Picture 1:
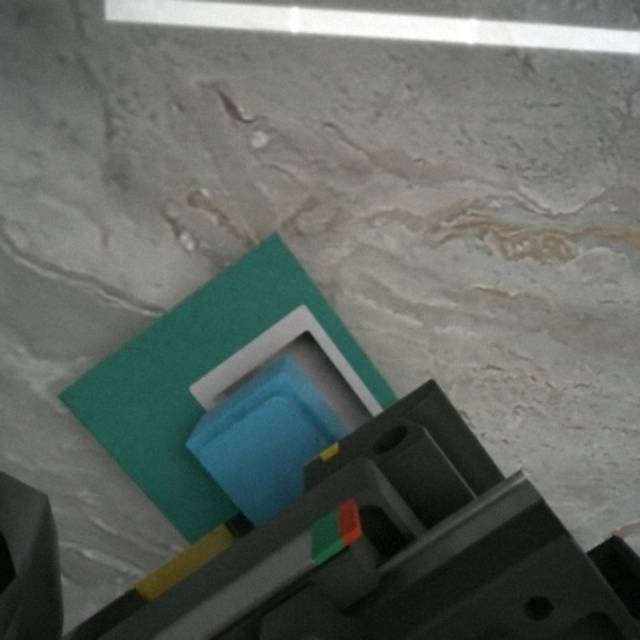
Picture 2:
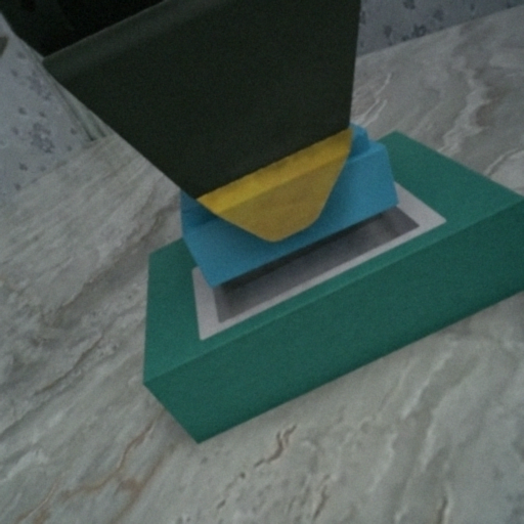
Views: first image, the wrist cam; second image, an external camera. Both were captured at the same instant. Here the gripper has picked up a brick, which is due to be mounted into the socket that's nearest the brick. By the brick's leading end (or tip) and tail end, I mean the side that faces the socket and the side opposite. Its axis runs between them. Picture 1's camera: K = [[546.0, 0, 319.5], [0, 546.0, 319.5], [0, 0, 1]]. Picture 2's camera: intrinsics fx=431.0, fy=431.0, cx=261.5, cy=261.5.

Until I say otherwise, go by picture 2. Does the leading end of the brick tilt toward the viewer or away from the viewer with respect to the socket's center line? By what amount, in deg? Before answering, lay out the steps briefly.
Leading end at (291,227)
10 mm back along its center line: (281,201)
If it were straight, that would be at (280,202)
The difference has a component of 0.9 px away from the viewer
At about 1.37 px/mm, that's 0.9 / 1.37 = 0.7 mm
Its tail end leans asin(0.7 / 10) = 4° that way, so its leading end points toward the viewer
=> 4° toward
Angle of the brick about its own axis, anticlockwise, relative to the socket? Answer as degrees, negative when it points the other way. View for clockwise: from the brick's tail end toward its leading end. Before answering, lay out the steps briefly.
Across its leading end, its midline runs from (205,265) to (378,188)
Matched to the socket, that would run from (205,264) to (378,189)
So it's rolled about 1° anticlockwise
=> +1
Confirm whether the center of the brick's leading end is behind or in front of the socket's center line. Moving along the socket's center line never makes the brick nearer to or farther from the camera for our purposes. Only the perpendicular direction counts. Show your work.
Picture 2: leading end at (291,227), socket at (302,248)
Picture 1: leading end at (311,469), socket at (326,449)
Let g be the gap along the axis, d the offset away from picture 2's camera, and s the offset to the right in picture 2
s ≈ -0.3 mm
In picture 2 it looks 8.0 mm out along the axis: 0.84 g + 0.54 d = 8.0
In picture 1 it looks -5.5 mm across the axis (right is positive): -0.93 d - 0.36 s = -5.5
Solving: g = 5.6 mm, d = 6.0 mm
=> behind
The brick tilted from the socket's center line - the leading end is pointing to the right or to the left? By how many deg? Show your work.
Leading end at (291,227)
10 mm back along its center line: (281,201)
If it were straight, that would be at (280,202)
The difference has a component of 1.5 px to the right
At about 3.08 px/mm, that's 1.5 / 3.08 = 0.5 mm
Its tail end leans asin(0.5 / 10) = 3° that way, so its leading end points to the left
=> 3° left
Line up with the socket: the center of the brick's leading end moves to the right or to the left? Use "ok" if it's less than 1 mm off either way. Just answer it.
ok
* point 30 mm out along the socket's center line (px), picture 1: (337,499)
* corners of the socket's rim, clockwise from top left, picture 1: (211,398), (307,328), (433,496), (343,559)
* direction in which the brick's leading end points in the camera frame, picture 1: [0.00, -0.18, 0.98]
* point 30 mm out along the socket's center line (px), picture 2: (267,170)
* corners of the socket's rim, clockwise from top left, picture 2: (208,266), (372,185), (420,226), (218,324)
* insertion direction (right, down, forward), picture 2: [0.40, 0.75, 0.53]
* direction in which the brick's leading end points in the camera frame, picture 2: [0.36, 0.80, 0.48]
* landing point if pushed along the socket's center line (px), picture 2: (297,240)
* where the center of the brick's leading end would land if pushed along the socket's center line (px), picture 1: (310,460)
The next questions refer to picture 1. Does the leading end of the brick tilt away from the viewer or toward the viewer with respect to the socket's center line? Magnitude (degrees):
1° away
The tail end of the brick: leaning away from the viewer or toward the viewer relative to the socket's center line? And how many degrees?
1° toward
